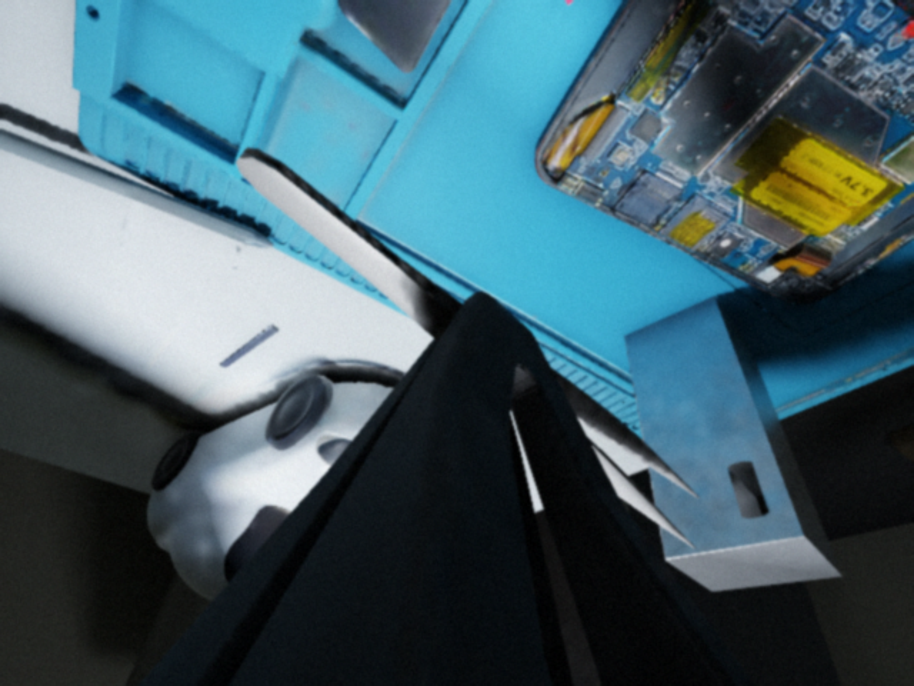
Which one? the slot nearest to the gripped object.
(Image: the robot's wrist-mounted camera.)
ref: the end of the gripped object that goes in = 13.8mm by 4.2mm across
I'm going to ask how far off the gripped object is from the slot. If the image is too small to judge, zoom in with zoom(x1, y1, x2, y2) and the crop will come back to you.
zoom(550, 396, 840, 686)
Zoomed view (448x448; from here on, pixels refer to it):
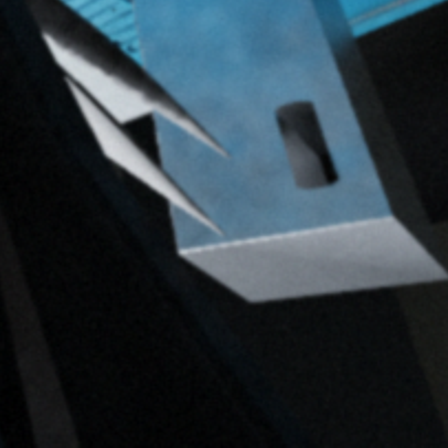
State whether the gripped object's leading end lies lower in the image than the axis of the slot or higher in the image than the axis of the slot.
Lower
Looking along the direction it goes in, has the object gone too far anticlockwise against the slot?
No
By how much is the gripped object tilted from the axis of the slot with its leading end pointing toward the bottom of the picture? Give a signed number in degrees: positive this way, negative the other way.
0
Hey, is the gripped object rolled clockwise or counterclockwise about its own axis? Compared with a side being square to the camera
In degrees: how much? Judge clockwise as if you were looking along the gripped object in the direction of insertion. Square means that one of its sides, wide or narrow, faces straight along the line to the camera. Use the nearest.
34 degrees counterclockwise
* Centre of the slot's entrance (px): (304, 143)
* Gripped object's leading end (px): (228, 195)
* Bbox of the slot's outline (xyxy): [275, 100, 336, 189]
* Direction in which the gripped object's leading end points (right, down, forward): [0.68, 0.53, 0.52]
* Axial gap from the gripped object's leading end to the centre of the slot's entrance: 12.1 mm
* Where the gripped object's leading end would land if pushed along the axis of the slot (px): (256, 218)
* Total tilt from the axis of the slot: 0 degrees
